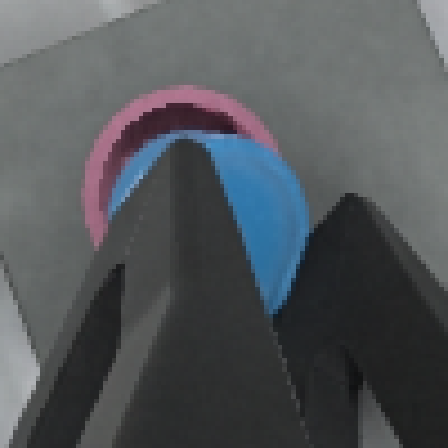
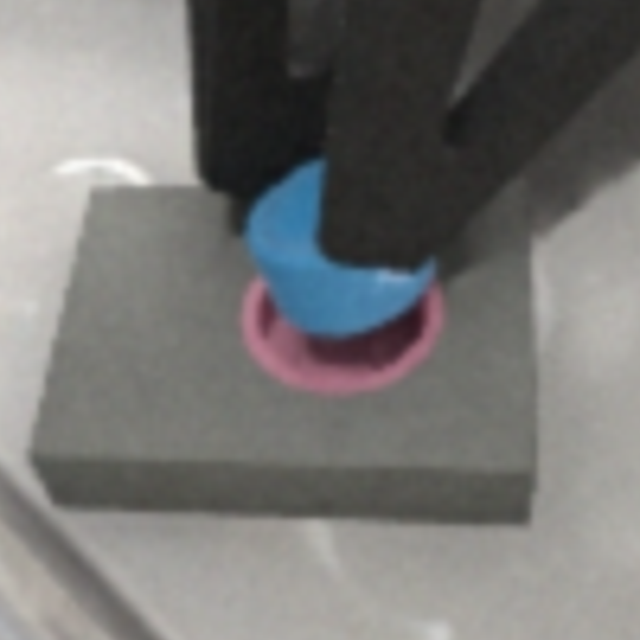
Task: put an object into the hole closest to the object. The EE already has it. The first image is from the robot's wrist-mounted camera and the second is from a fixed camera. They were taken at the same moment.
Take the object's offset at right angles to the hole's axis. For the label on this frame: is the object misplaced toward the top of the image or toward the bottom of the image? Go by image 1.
Bottom
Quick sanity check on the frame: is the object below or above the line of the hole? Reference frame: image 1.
Below
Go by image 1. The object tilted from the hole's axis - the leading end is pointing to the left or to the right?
left
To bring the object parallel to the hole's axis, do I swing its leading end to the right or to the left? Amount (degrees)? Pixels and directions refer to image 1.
16° right
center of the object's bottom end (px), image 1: [183, 217]
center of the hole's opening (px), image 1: [186, 193]
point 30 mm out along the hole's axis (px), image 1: [239, 215]
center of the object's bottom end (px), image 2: [355, 282]
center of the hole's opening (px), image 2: [341, 311]
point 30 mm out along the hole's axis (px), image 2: [325, 119]
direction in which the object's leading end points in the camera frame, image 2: [0.36, 0.65, 0.67]
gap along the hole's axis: 2.9 mm
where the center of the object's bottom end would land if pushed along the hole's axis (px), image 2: [356, 298]
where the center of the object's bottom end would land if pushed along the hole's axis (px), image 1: [179, 215]
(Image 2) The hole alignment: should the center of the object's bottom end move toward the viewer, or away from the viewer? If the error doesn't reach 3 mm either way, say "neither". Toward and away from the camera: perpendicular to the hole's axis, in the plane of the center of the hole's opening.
neither
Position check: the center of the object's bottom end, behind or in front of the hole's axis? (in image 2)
behind
